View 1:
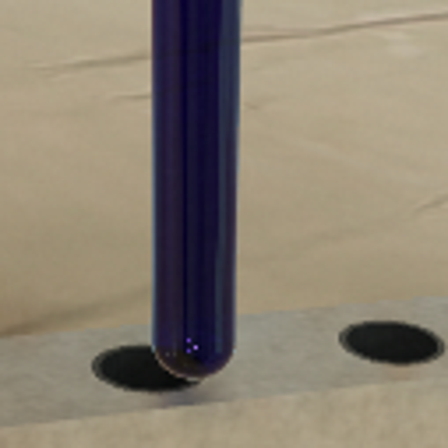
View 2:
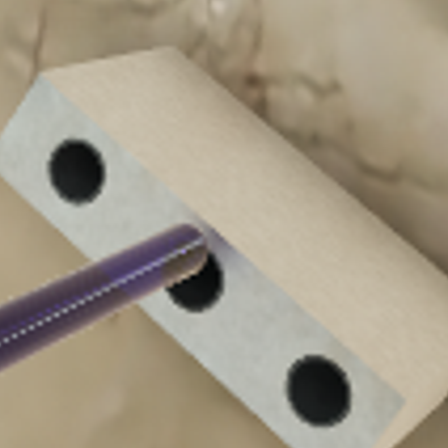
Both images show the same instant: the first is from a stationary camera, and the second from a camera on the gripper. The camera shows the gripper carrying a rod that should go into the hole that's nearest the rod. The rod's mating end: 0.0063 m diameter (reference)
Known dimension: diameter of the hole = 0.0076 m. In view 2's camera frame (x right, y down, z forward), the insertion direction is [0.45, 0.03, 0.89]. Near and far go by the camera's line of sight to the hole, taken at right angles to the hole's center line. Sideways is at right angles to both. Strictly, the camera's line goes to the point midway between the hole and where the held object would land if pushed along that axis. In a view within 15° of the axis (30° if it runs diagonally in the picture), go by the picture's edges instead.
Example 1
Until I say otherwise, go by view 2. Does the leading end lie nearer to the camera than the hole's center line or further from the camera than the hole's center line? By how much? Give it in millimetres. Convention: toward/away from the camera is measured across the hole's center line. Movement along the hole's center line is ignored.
Nearer, 2.4 mm
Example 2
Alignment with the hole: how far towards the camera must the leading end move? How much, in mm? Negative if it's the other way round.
-2.4
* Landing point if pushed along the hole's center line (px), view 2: (196, 243)
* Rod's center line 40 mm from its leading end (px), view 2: (30, 323)
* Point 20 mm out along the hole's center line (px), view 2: (116, 313)
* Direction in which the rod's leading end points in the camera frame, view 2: [0.43, 0.02, 0.90]
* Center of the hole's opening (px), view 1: (149, 368)
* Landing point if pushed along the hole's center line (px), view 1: (192, 386)
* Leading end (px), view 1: (193, 375)
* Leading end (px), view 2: (192, 244)
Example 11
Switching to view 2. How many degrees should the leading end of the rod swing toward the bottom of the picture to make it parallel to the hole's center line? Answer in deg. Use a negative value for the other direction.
1
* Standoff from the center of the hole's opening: 0.9 mm
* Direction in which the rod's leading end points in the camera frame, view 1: [-0.10, 0.83, 0.55]
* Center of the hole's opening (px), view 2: (193, 277)
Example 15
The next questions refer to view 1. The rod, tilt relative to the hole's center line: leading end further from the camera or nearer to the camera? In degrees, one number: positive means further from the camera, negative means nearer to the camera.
1
